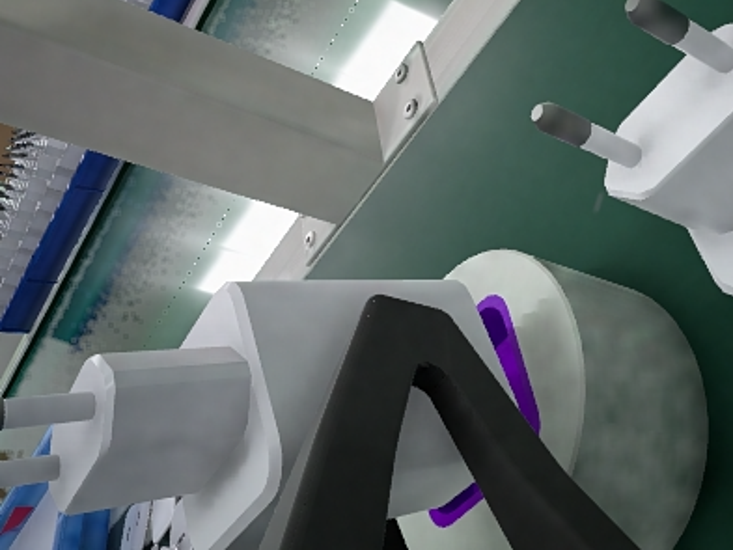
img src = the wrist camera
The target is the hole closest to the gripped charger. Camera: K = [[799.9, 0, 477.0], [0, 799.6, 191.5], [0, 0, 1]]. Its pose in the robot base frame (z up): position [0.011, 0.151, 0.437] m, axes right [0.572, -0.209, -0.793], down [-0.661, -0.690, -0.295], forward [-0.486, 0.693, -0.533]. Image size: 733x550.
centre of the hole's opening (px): [467, 407]
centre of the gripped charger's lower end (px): [446, 392]
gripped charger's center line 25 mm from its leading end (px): [324, 407]
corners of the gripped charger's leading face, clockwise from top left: [461, 266], [535, 436], [430, 517], [376, 357]
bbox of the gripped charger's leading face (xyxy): [376, 266, 535, 517]
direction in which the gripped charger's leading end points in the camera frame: [0.76, 0.07, 0.65]
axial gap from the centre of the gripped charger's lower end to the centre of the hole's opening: 18.5 mm
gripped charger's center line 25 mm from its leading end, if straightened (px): [323, 368]
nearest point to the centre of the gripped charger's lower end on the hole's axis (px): [393, 393]
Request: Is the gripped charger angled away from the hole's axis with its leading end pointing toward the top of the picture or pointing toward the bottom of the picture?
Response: up
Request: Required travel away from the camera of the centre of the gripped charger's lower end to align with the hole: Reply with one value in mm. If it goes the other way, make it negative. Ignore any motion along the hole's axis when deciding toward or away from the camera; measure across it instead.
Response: 18.5
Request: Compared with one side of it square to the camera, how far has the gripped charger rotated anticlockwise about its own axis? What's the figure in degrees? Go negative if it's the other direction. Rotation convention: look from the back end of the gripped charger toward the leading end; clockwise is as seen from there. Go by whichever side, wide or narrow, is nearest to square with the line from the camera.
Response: 24
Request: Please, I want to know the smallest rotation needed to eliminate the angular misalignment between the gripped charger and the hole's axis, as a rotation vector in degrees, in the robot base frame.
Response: [-14, 4, 0]
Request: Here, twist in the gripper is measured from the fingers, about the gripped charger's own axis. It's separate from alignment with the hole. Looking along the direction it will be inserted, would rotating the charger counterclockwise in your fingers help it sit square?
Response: Yes
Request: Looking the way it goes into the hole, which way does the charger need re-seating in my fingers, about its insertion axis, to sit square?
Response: Counterclockwise
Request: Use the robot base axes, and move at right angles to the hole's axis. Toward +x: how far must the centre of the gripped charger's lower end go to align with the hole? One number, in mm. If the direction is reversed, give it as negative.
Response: -16.0
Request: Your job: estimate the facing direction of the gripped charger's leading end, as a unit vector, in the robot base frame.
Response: [0.08, 0.24, -0.97]
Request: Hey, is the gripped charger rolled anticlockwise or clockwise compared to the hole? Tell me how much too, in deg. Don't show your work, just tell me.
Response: clockwise, 4°
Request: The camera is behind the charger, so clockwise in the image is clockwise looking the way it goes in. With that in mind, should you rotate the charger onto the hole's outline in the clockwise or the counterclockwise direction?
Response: Rotate it in the counterclockwise direction.
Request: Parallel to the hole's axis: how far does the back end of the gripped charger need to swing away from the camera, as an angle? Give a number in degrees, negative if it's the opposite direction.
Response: 5
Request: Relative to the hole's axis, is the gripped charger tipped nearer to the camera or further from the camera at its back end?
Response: nearer
